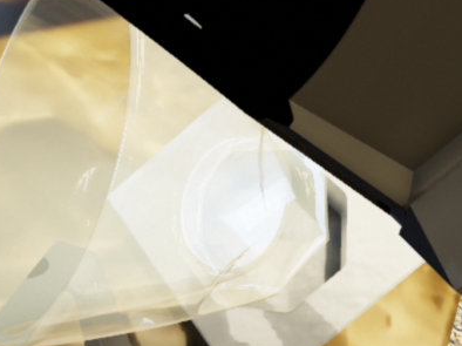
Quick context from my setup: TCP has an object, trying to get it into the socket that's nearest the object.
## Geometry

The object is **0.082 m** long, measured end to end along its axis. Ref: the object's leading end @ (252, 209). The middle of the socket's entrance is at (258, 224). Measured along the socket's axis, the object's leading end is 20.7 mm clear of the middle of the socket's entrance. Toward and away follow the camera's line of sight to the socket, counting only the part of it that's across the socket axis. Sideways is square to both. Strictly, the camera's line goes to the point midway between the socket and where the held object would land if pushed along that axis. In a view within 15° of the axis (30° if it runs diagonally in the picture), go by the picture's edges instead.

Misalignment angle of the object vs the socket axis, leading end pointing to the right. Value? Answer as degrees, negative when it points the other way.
26.1
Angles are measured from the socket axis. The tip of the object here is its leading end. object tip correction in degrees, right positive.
-26.1
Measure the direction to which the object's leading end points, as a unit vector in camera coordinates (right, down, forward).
[0.70, 0.17, 0.70]
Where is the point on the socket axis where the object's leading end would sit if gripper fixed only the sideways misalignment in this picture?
(250, 209)
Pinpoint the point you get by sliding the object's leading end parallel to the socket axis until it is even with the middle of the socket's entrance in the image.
(259, 224)
